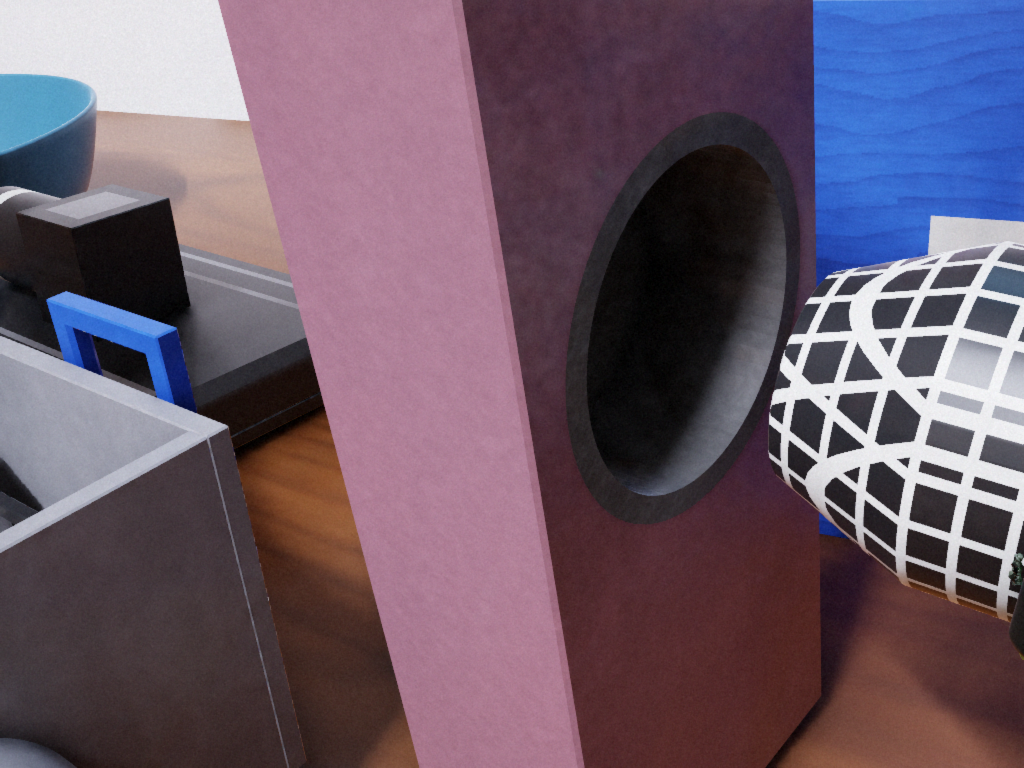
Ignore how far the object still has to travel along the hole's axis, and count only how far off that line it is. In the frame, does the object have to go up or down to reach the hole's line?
It has to go up in the frame.

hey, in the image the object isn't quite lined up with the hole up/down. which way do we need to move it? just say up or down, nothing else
up

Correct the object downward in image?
No

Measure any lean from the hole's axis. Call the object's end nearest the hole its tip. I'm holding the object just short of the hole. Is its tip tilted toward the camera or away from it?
Toward the camera.

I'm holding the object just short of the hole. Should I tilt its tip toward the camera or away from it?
Away from the camera.
